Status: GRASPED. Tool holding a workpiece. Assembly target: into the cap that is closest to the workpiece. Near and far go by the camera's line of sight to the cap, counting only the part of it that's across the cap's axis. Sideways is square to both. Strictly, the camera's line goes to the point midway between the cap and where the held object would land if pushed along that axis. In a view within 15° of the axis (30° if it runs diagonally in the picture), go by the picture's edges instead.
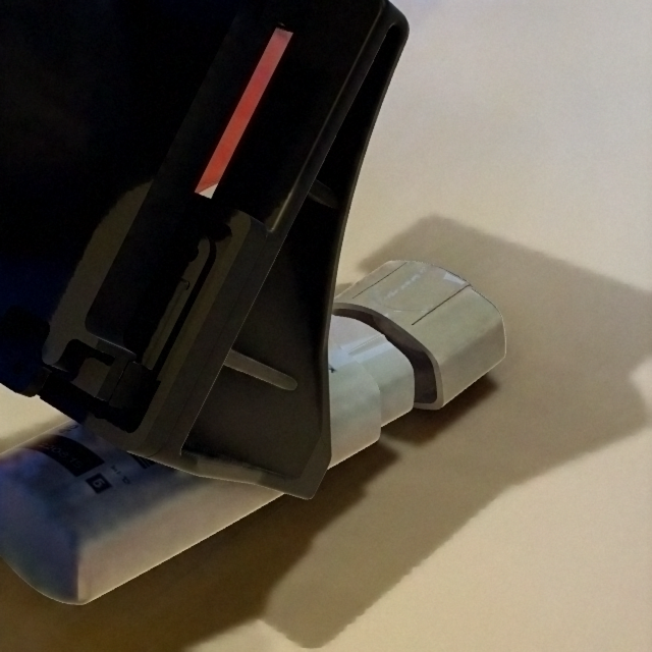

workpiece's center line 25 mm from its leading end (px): (291, 397)

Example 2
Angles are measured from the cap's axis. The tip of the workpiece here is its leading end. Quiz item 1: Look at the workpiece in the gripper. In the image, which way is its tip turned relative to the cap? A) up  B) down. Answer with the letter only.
B

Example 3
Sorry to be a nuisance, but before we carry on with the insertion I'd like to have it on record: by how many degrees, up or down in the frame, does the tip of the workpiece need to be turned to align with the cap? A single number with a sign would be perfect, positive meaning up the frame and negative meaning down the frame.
+6.8°
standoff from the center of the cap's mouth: 8.8 mm
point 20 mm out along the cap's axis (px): (329, 393)
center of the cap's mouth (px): (381, 355)

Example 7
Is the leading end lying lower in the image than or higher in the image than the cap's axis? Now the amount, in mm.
2.0 mm higher

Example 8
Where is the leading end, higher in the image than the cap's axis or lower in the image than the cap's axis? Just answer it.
higher
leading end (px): (359, 362)

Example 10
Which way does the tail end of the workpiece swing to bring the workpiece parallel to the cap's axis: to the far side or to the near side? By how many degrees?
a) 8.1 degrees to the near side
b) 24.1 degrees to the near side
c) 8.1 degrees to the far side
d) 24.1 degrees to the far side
c

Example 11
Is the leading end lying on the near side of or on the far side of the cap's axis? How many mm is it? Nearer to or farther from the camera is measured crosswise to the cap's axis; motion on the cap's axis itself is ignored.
3.0 mm to the near side

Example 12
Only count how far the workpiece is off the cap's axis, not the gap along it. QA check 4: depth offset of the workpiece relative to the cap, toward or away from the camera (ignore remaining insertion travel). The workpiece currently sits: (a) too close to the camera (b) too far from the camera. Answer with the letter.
a
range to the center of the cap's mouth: 37.7 cm
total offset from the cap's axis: 3.6 mm
